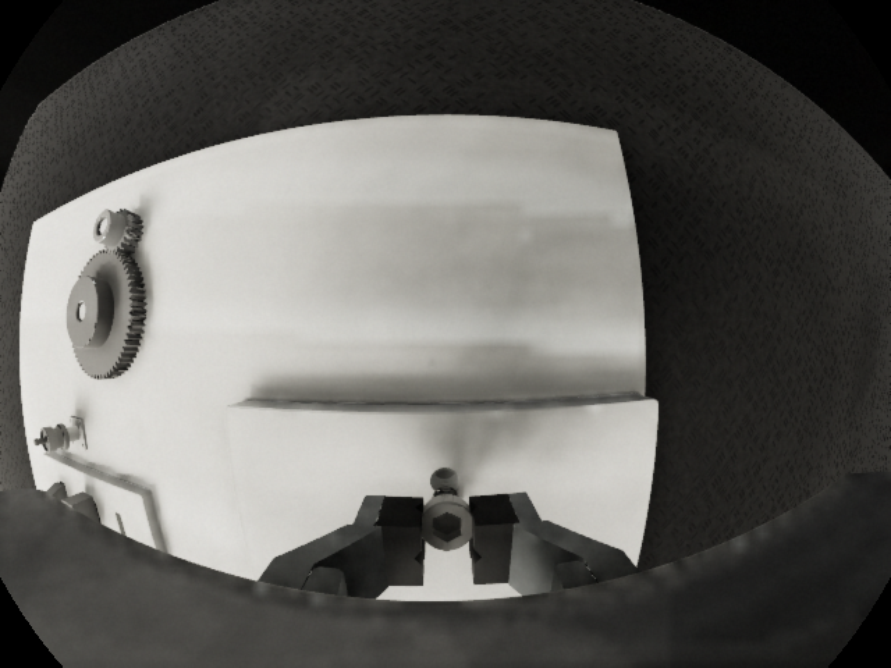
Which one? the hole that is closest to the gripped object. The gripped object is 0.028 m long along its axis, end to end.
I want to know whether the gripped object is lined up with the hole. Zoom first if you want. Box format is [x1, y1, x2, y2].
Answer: [380, 430, 520, 570]
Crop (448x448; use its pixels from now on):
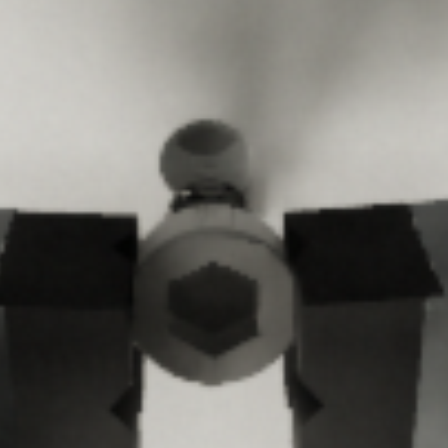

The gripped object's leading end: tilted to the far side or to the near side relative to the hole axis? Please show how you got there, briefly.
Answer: Leading end at (208, 218)
20 mm back along its center line: (212, 277)
If it were straight, that would be at (212, 316)
The difference has a component of 36.7 px to the near side
At about 10.41 px/mm, that's 36.7 / 10.41 = 3.5 mm
Its back end leans asin(3.5 / 20) = 10° that way, so its leading end points to the far side
So: far side

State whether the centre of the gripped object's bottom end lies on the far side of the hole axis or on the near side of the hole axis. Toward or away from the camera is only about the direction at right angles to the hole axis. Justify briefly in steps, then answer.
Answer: Leading end at (208, 218), hole at (206, 163)
Gap along the axis ≈ 2.2 mm
Pushed straight in, it lands at (208, 209)
Its miss has a component of 46.1 px to the far side
Scale that way ≈ 9.04 px/mm
Offset = 46.1 / 9.04 = 5.1 mm
So: far side

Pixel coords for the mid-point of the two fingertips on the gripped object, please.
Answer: (212, 275)

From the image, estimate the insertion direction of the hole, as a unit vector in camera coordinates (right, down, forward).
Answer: [-0.01, 0.04, 1.00]

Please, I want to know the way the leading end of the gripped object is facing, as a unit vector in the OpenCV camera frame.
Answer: [-0.01, 0.22, 0.98]
